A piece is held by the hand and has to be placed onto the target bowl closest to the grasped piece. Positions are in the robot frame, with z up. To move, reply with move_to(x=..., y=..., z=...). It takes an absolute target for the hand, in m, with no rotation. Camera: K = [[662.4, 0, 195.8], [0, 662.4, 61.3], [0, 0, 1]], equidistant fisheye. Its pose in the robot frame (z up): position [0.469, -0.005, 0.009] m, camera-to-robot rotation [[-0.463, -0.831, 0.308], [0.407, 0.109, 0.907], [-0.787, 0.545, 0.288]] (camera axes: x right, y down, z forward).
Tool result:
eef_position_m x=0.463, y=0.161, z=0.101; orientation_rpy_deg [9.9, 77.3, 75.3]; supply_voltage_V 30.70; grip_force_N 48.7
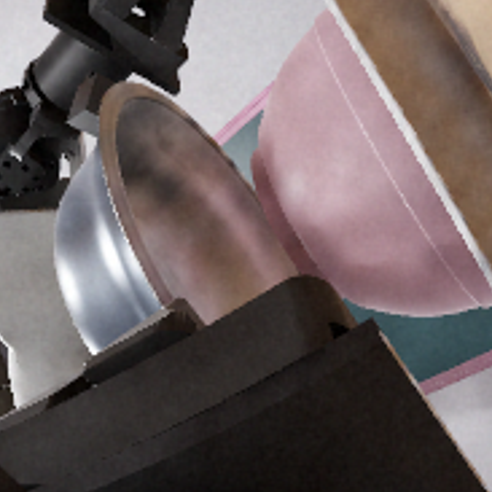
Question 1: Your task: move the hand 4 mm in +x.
move_to(x=0.467, y=0.161, z=0.101)
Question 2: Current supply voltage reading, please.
30.70 V
